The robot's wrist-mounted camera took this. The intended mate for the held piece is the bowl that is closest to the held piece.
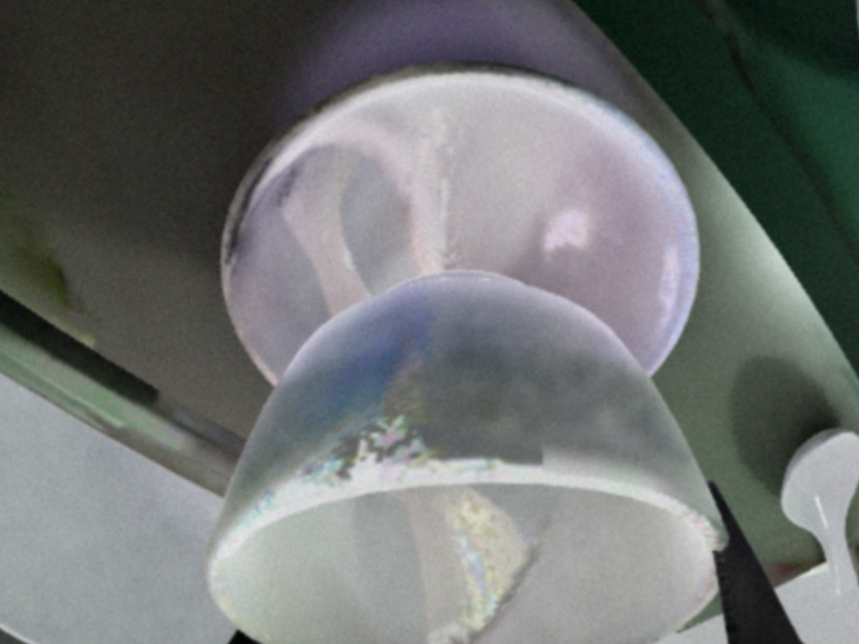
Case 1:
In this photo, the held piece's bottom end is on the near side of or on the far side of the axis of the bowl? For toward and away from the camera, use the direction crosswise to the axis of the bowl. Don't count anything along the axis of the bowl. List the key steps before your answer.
Leading end at (459, 360), bowl at (462, 305)
Gap along the axis ≈ 4.3 mm
Pushed straight in, it lands at (458, 344)
Its miss has a component of 38.8 px to the far side
Scale that way ≈ 4.17 px/mm
Offset = 38.8 / 4.17 = 9.3 mm
Answer: far side
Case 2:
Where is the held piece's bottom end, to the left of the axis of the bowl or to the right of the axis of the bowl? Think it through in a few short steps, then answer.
Leading end at (459, 360), bowl at (462, 305)
Gap along the axis ≈ 4.3 mm
Pushed straight in, it lands at (458, 344)
Its miss has a component of 5.2 px left
Scale that way ≈ 5.43 px/mm
Offset = 5.2 / 5.43 = 1.0 mm
Answer: left
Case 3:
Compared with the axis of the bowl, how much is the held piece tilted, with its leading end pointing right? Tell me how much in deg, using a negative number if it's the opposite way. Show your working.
Leading end at (459, 360)
50 mm back along its center line: (469, 620)
If it were straight, that would be at (467, 617)
The difference has a component of 1.8 px right
At about 7.52 px/mm, that's 1.8 / 7.52 = 0.2 mm
Its rear end leans asin(0.2 / 50) = 0° that way
Answer: 0
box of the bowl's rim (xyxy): [232, 80, 687, 451]
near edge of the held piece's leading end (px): (455, 267)
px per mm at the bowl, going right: 5.6
